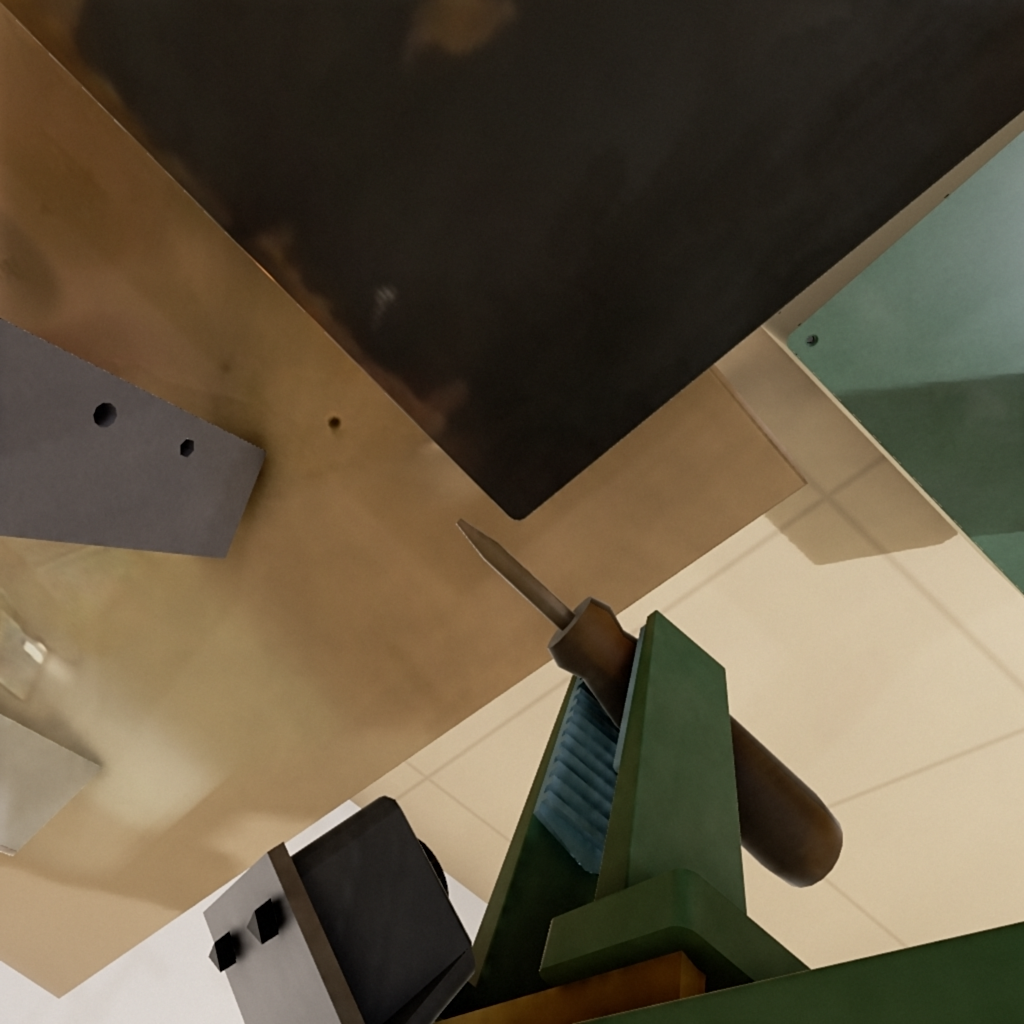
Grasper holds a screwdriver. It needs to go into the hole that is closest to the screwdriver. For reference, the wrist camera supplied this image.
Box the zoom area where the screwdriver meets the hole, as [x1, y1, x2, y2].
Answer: [30, 150, 650, 770]
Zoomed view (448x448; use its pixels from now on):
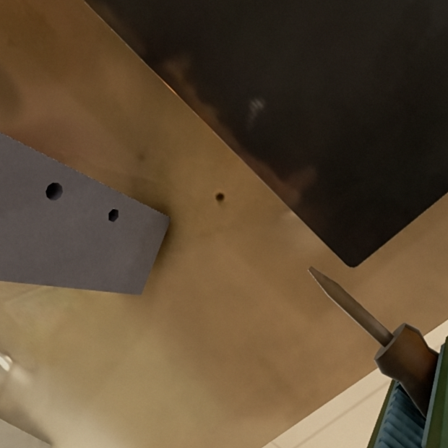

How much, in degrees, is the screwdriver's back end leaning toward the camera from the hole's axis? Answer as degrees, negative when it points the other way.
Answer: -3

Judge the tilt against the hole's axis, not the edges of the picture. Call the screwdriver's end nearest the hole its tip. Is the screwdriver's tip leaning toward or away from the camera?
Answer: It's leaning toward the camera.

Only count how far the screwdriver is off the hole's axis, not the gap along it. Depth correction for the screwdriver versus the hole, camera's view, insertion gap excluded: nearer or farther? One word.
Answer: nearer

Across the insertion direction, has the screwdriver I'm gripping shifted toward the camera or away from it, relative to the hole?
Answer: It has shifted away from the camera.

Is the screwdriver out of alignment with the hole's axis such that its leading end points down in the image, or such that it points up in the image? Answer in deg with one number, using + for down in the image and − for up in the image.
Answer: -25

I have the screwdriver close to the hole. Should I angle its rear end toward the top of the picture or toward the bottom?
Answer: Top
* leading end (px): (309, 268)
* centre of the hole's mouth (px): (54, 191)
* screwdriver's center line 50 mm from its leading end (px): (409, 360)
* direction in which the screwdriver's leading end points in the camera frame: [-0.74, -0.67, 0.06]
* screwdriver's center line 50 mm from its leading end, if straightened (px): (439, 309)
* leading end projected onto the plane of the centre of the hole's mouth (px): (70, 191)
